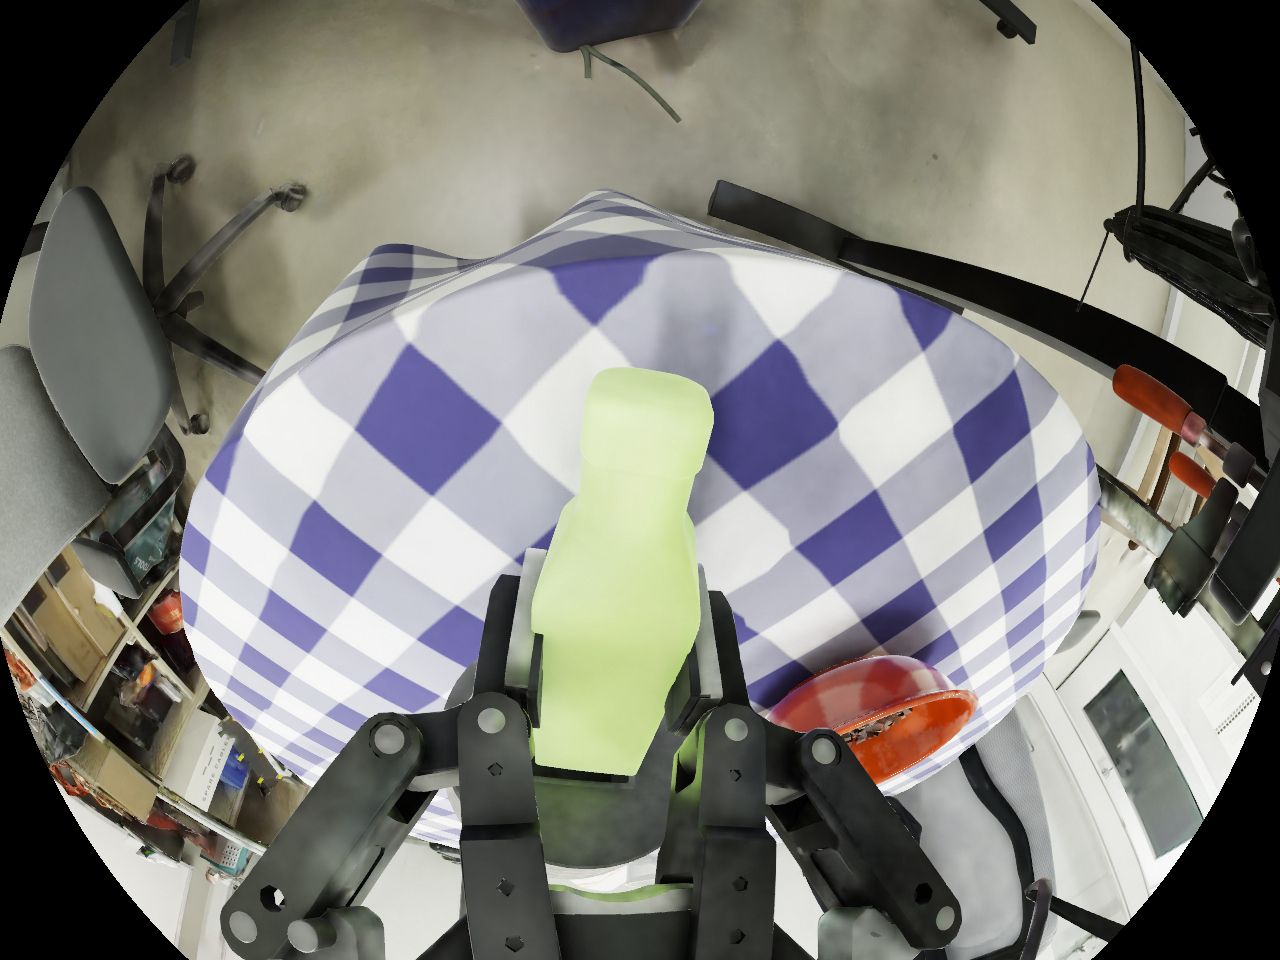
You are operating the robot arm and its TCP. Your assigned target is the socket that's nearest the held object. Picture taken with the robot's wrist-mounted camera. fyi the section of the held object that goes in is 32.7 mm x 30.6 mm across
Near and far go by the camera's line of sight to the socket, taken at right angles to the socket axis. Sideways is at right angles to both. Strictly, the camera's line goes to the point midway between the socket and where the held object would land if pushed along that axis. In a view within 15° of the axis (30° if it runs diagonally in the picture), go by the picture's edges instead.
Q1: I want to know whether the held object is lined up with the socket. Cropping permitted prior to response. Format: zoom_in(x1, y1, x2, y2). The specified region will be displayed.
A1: zoom_in(380, 380, 870, 870)
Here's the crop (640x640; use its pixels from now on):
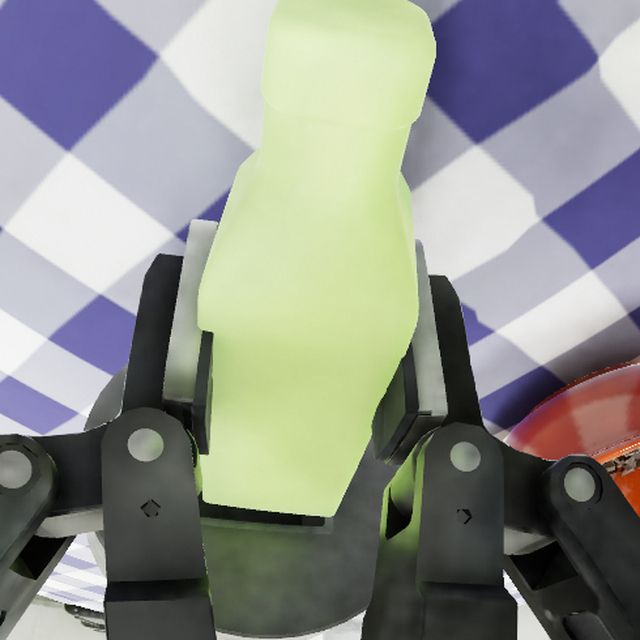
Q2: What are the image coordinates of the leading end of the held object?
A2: (272, 462)
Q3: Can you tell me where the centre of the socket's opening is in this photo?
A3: (260, 467)
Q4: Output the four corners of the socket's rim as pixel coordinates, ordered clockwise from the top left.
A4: (199, 407), (320, 423), (326, 528), (190, 515)
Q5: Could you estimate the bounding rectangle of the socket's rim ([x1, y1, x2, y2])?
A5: [190, 407, 326, 528]
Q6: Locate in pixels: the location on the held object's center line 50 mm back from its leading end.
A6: (293, 353)
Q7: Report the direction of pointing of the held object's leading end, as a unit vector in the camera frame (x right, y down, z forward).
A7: [-0.16, 0.84, 0.52]
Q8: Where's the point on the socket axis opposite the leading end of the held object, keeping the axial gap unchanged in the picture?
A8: (265, 459)
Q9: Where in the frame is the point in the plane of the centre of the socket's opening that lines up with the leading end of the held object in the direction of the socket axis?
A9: (267, 470)
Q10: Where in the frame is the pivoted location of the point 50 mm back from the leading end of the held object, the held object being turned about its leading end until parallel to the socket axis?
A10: (333, 358)
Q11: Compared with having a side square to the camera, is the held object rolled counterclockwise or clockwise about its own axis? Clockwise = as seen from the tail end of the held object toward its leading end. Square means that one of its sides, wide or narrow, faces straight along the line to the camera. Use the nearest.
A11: counterclockwise
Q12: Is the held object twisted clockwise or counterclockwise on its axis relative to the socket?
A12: clockwise
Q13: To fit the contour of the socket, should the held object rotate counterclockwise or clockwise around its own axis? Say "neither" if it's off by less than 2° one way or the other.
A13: counterclockwise
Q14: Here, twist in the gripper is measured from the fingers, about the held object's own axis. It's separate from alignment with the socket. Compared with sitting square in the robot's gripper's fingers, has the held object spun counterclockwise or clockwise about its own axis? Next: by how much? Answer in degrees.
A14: clockwise, 5.0°
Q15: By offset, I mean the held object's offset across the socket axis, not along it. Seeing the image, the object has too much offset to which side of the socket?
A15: The right
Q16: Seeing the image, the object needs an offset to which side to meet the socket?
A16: The left
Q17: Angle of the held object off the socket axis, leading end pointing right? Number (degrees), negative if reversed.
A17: 8.4
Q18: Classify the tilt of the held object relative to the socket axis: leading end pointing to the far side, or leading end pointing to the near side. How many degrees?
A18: far side, 3.8°
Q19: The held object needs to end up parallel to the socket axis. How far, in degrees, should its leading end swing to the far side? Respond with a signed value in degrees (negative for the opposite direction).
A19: -3.8
